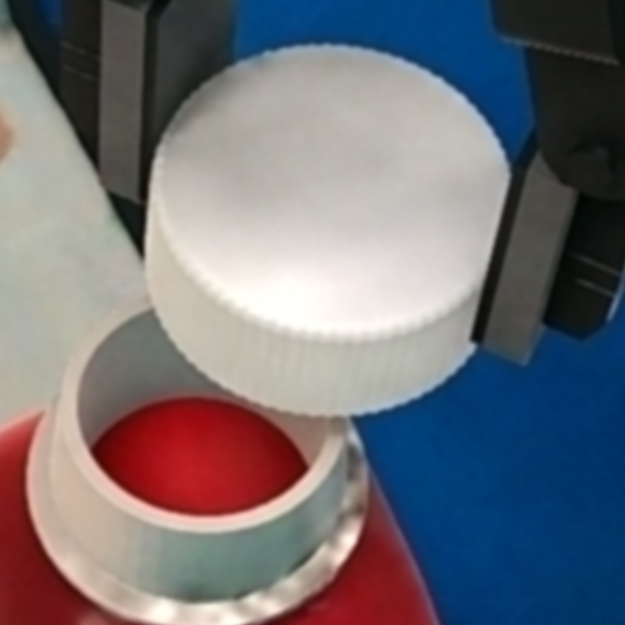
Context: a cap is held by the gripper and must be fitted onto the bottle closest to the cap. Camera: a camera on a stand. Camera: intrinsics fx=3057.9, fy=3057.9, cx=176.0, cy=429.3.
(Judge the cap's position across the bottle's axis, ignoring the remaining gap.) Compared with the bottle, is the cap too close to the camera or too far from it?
Too far
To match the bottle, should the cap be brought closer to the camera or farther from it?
Closer
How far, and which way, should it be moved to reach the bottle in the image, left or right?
12 mm left
